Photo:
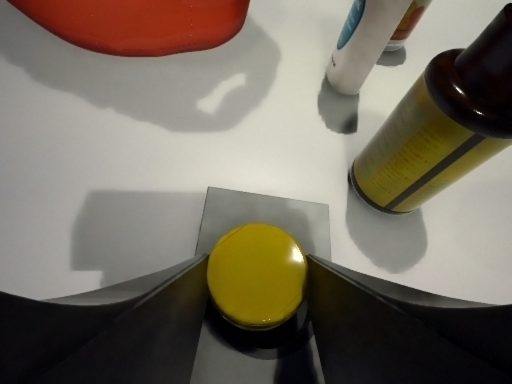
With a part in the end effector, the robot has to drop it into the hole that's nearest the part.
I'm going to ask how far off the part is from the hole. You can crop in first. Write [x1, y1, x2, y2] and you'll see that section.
[120, 160, 340, 380]
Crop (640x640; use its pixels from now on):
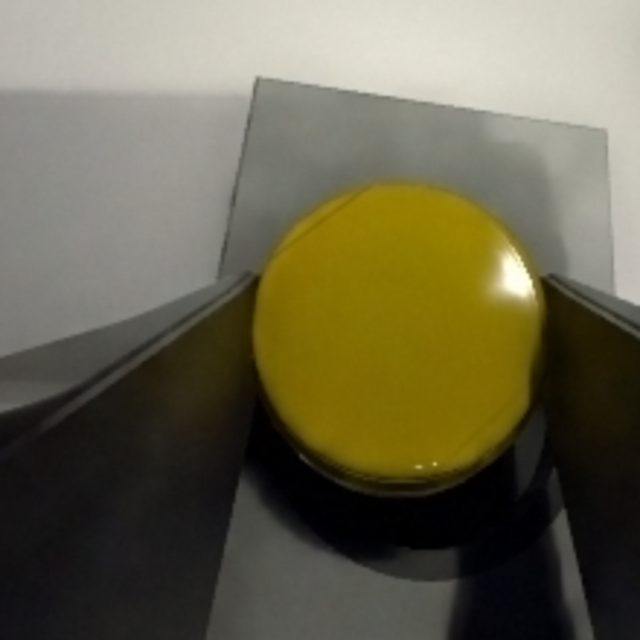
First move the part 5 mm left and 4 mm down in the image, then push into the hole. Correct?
No. That move goes the wrong way. Tilt the part's rear end 8° right and 2° down in the image, pivoting on its leading end. Shift the part 5 mm right and 4 mm down in the image. Then push it straight in.
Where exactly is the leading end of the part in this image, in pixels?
[397, 346]
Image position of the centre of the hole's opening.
[427, 384]
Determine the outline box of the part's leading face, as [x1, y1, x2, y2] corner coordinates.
[260, 219, 533, 498]
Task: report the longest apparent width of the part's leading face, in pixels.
279 px
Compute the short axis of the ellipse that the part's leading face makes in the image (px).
273 px
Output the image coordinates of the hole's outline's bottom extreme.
[431, 550]
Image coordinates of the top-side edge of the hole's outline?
[425, 245]
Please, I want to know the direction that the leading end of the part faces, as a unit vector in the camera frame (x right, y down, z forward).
[-0.03, 0.53, 0.85]
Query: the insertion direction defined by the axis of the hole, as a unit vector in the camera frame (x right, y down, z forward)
[-0.16, 0.49, 0.86]
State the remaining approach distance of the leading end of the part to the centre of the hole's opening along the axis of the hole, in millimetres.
4 mm
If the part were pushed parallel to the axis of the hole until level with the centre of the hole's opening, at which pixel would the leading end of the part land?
[393, 352]
